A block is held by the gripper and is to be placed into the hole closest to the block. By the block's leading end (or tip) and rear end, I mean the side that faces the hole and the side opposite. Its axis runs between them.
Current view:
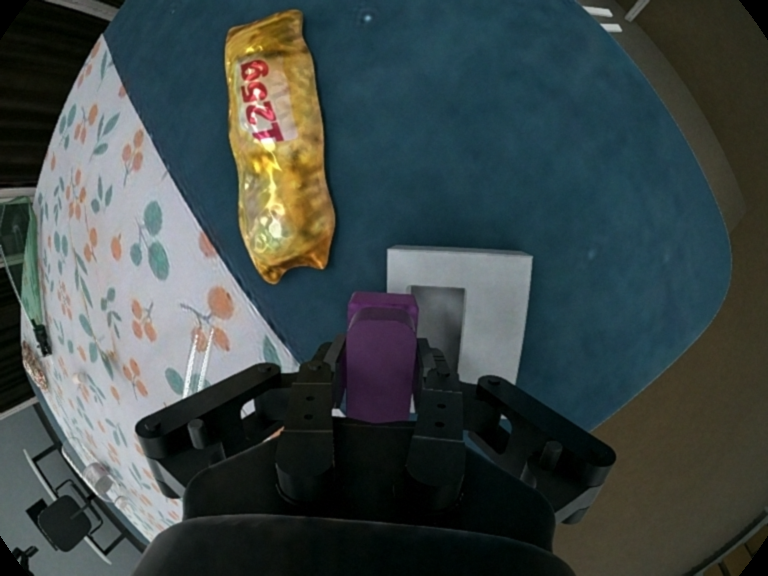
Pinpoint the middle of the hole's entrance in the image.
(433, 343)

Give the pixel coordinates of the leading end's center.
(381, 350)

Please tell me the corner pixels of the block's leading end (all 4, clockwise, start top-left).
(352, 291), (415, 294), (406, 401), (351, 398)

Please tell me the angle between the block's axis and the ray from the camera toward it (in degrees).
25

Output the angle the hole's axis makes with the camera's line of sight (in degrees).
22

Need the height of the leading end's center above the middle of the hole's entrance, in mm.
11.8

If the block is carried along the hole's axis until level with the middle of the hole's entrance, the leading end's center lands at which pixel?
(385, 342)

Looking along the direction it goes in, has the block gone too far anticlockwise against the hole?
No

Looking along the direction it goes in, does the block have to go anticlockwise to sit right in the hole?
Yes

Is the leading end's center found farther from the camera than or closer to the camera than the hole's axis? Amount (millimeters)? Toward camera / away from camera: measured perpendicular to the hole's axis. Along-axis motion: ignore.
8.7 mm farther

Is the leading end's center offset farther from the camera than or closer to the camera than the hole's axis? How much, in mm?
8.7 mm farther

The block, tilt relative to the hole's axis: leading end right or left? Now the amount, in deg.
11° left

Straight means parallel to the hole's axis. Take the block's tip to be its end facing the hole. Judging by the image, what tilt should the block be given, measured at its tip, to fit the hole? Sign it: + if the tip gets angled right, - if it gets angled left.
11°
